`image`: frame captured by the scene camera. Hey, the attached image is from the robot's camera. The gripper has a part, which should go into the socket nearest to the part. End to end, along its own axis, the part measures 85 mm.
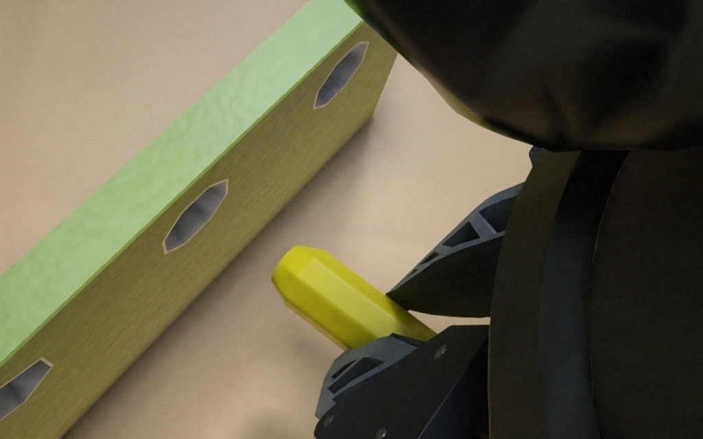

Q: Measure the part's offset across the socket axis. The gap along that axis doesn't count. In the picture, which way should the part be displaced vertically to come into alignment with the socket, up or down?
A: Down
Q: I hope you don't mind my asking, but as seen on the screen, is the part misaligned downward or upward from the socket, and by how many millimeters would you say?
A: Upward, 6 mm
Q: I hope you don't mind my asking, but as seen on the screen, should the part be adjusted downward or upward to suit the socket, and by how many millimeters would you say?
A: Downward, 6 mm
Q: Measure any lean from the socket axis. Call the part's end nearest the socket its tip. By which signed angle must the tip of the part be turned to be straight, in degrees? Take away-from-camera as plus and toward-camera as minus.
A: -9°
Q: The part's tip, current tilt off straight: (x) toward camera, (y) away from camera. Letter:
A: y
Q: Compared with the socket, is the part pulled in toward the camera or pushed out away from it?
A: Pushed out
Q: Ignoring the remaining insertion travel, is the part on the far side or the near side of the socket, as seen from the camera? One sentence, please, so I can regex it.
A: It is on the far side.
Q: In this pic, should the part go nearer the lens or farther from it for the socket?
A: Nearer
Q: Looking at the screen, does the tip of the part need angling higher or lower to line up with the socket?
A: Higher
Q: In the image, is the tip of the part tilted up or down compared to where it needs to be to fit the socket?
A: down
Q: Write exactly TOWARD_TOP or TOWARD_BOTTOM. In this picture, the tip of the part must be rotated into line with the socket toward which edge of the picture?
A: TOWARD_TOP
